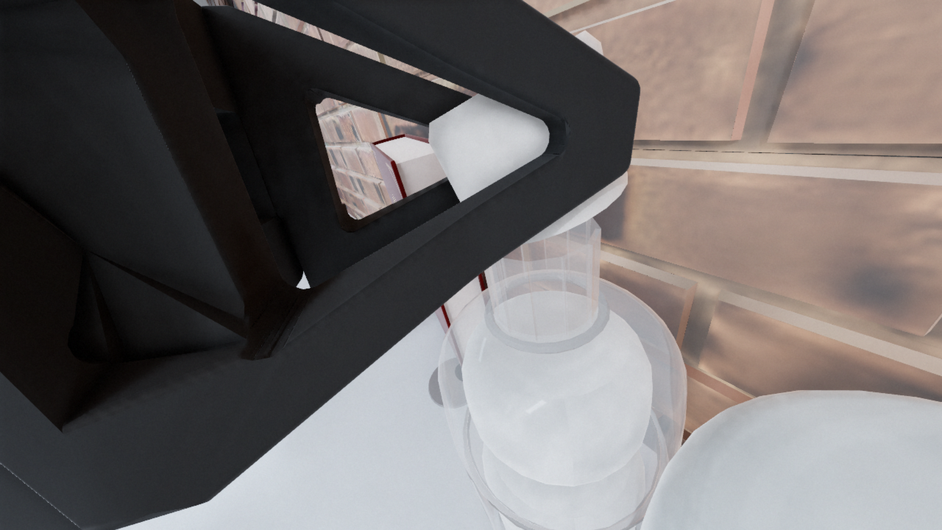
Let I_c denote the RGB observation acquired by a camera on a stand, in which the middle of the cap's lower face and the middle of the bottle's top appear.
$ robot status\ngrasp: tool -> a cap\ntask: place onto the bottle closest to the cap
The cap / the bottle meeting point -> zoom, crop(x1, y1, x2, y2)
crop(410, 10, 700, 300)
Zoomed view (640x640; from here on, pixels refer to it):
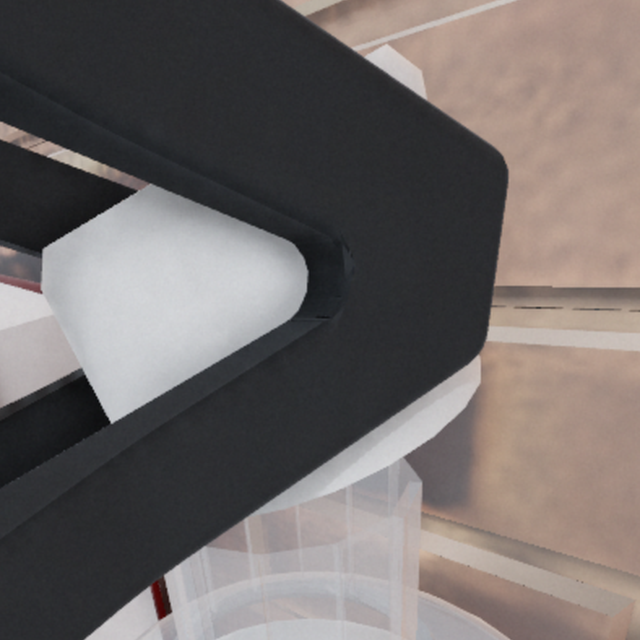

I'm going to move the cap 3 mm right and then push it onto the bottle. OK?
No. That move goes the wrong way. Swing the cap's top 15 deg right, pivoting on its bottom. Move the cap 3 mm left. Then slide it straight on.
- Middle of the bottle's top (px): x=277, y=488
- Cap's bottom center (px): x=297, y=425
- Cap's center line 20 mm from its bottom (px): x=230, y=253
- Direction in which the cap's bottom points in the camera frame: [0.46, 0.77, 0.45]
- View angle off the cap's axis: 67 deg
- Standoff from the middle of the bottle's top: 8 mm
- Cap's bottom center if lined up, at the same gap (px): x=271, y=426
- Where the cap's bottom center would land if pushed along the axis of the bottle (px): x=302, y=487
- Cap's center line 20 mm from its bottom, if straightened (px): x=283, y=234
